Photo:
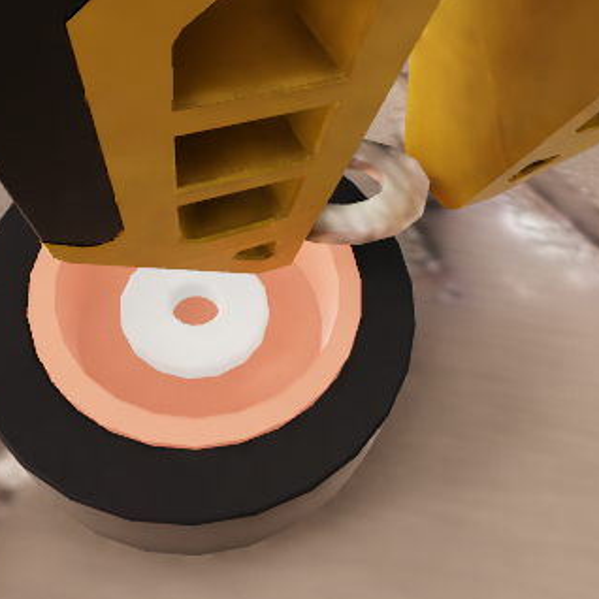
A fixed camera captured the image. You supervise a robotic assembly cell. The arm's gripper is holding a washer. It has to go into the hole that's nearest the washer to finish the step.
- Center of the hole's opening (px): [200, 277]
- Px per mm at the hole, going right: 6.6
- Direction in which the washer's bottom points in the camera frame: [0.00, 0.73, 0.68]
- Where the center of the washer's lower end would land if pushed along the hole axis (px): [327, 241]

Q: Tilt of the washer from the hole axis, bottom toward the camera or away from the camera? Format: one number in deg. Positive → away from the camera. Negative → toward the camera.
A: -13
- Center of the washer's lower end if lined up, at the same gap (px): [198, 227]

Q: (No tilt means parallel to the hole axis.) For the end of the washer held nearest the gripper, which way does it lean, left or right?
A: left

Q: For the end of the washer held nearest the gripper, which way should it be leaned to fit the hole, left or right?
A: right

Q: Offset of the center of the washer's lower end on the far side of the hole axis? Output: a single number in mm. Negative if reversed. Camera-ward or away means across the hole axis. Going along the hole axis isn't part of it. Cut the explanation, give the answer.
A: +10.2

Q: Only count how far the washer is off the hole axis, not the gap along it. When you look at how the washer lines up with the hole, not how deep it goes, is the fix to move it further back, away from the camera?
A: No
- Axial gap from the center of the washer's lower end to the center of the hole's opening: 11.7 mm
